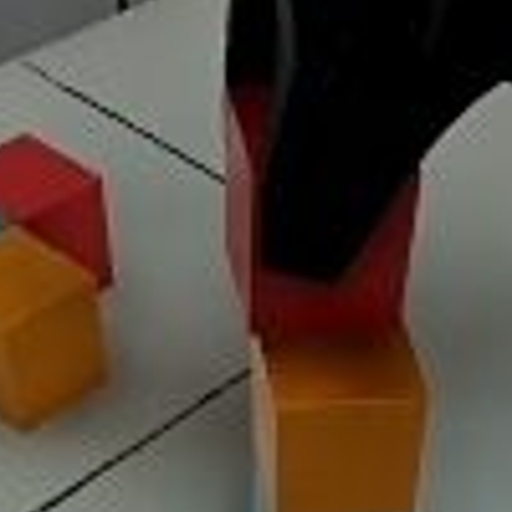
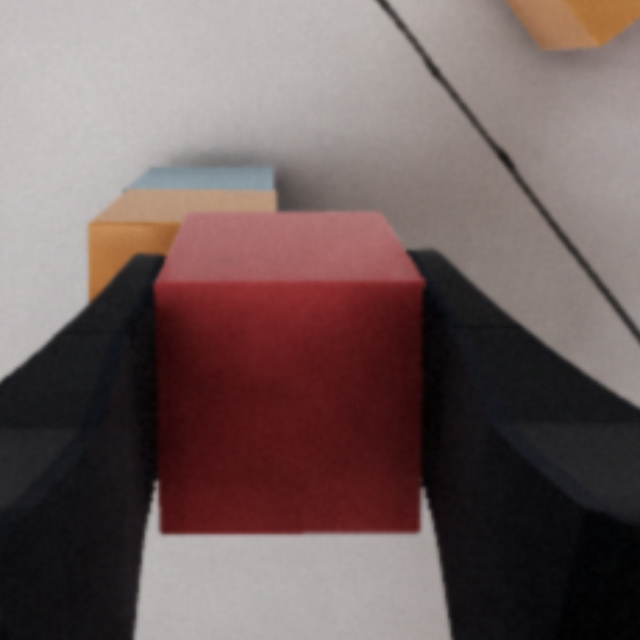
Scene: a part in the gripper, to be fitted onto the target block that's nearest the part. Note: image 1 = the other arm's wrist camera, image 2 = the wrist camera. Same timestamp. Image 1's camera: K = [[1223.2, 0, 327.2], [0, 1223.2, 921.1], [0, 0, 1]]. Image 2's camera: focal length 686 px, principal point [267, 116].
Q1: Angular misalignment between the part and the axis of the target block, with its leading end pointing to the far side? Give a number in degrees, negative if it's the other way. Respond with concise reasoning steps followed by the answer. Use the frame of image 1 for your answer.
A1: If it were straight, the part would be seen about 57° from end-on
It's seen about 59° from end-on
Its tail end leans 59 - 57 = 2° to the far side, so its leading end points to the near side
Final answer: -2
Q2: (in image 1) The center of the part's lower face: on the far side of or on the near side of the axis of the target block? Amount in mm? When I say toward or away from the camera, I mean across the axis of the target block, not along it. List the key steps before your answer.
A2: Image 1: leading end at [310, 288], target block at [338, 351]
Image 2: leading end at [284, 305], target block at [180, 315]
Let g be the gap along the axis, d the offset away from image 1's camera, and s the offset to the right in image 1
s ≈ -8.2 mm
In image 1 it looks 14.7 mm out along the axis: 0.82 g + 0.57 d + 0.01 s = 14.7
In image 2 it looks 19.1 mm across the axis (right is positive): 0.99 d + 0.16 s = 19.1
Solving: g = 3.7 mm, d = 20.6 mm
Final answer: 20.6 mm to the far side
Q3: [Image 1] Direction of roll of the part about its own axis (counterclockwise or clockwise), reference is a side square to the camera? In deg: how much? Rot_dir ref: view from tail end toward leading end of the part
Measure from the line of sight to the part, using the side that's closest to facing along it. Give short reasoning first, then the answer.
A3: Across its leading end, its midline runs from [235, 290] to [383, 286]
Square to the camera, that would run from [235, 280] to [385, 296]
So it's rolled about 13° counterclockwise
Final answer: 13° counterclockwise
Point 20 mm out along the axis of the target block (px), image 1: [342, 278]
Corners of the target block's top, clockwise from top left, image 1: [250, 309], [398, 299], [430, 395], [274, 408]
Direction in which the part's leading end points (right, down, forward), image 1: [-0.09, 0.52, 0.85]
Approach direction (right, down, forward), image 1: [-0.04, 0.50, 0.87]
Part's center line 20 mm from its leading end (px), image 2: [286, 350]
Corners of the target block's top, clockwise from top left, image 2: [85, 221], [276, 223], [274, 408], [87, 405]
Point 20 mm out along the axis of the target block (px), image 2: [165, 355]
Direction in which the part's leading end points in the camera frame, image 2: [0.00, -0.12, 0.99]
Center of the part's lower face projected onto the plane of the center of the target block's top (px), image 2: [283, 299]
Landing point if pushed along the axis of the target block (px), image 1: [309, 301]
